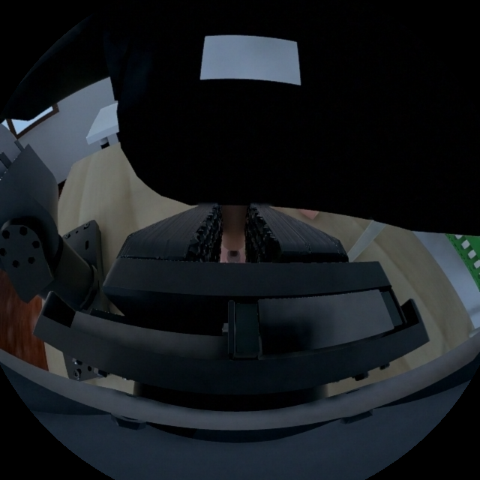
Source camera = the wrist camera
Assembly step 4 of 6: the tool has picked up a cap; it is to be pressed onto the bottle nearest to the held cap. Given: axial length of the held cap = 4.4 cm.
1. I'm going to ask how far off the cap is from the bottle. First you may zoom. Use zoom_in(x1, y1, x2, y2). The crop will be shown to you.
zoom_in(190, 190, 290, 290)
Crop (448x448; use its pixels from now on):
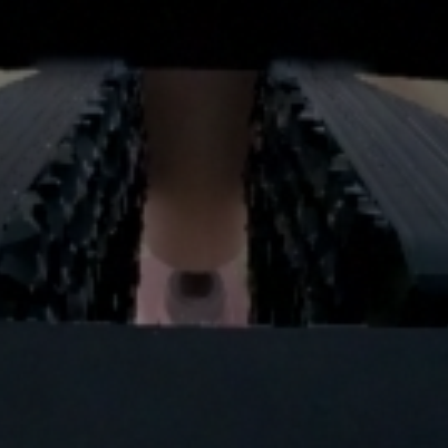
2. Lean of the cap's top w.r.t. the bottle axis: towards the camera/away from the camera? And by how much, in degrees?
1° towards
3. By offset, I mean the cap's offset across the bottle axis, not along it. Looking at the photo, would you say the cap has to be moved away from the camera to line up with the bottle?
Yes
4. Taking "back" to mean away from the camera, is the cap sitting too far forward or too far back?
too far forward
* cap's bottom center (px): (195, 226)
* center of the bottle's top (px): (195, 283)
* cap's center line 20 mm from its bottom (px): (196, 142)
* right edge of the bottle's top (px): (224, 284)
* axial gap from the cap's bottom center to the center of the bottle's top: 20.6 mm
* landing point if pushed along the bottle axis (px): (193, 295)
